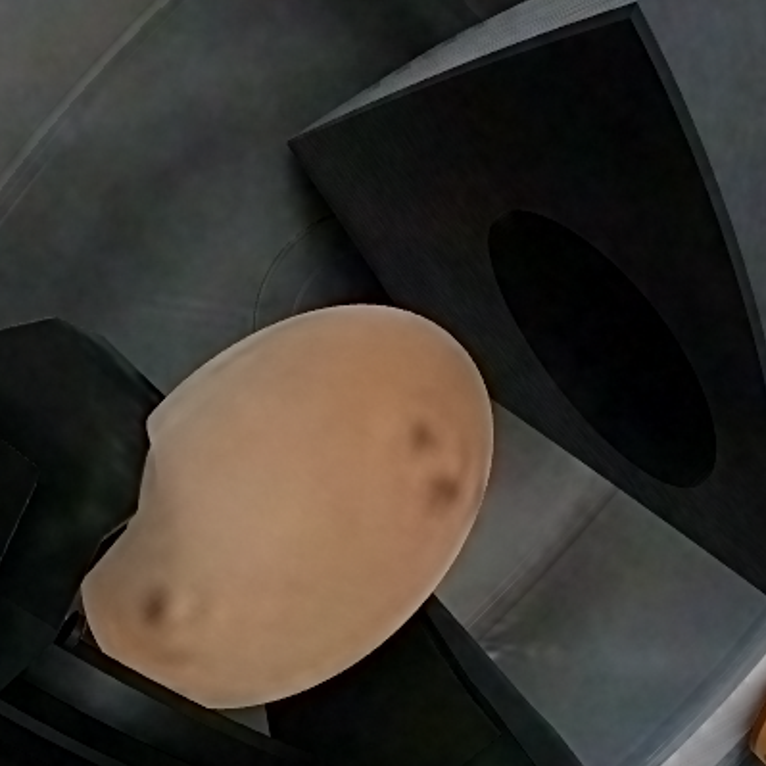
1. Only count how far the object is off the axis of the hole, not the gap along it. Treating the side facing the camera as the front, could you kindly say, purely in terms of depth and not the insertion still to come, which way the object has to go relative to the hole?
Toward the front
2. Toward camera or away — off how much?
2.3 mm away from the camera.
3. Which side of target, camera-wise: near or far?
Far.
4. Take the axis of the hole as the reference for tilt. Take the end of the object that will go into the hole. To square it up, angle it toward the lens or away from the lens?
Away from the lens
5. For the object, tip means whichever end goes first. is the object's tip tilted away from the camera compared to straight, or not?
no
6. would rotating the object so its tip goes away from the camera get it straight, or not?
yes
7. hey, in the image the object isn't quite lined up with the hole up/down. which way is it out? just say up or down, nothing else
up
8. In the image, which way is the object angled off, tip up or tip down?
Tip up
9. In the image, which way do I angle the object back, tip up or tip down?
Tip down
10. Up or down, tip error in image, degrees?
Up 8°
